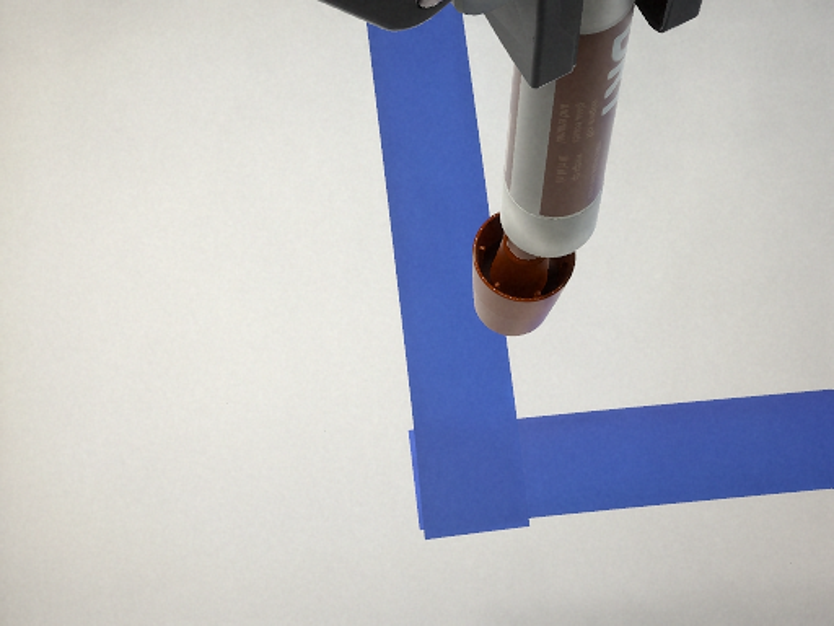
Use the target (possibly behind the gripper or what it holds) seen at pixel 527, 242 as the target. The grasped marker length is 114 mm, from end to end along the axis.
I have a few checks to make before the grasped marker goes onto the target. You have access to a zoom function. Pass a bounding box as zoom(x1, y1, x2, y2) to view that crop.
zoom(470, 90, 660, 280)
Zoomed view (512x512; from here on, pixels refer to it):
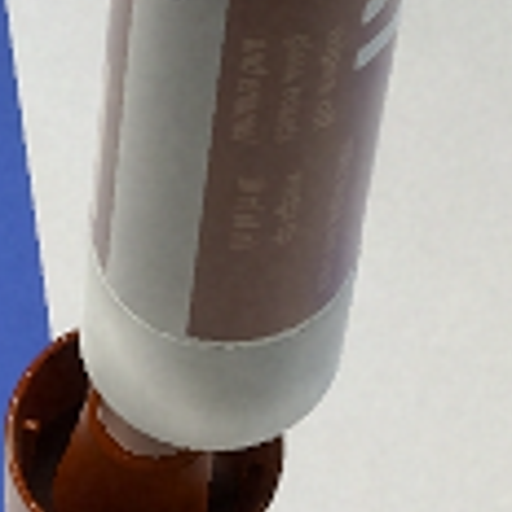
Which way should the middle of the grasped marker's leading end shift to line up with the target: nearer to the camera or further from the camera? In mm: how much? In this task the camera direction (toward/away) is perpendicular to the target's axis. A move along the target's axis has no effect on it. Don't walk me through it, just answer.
5.0 mm nearer
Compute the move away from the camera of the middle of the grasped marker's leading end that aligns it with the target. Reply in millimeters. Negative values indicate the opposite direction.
-5.0
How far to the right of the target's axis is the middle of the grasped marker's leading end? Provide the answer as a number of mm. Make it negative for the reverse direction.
+2.3
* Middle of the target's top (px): [153, 409]
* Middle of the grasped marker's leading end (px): [210, 332]
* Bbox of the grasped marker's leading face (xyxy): [78, 214, 343, 453]
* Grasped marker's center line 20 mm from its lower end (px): [228, 201]
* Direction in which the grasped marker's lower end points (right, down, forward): [-0.01, 0.39, 0.92]
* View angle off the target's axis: 24.6°
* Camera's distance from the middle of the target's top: 43.8 cm
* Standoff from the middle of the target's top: 3.4 mm
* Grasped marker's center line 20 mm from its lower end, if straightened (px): [247, 204]
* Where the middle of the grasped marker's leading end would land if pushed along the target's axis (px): [205, 353]
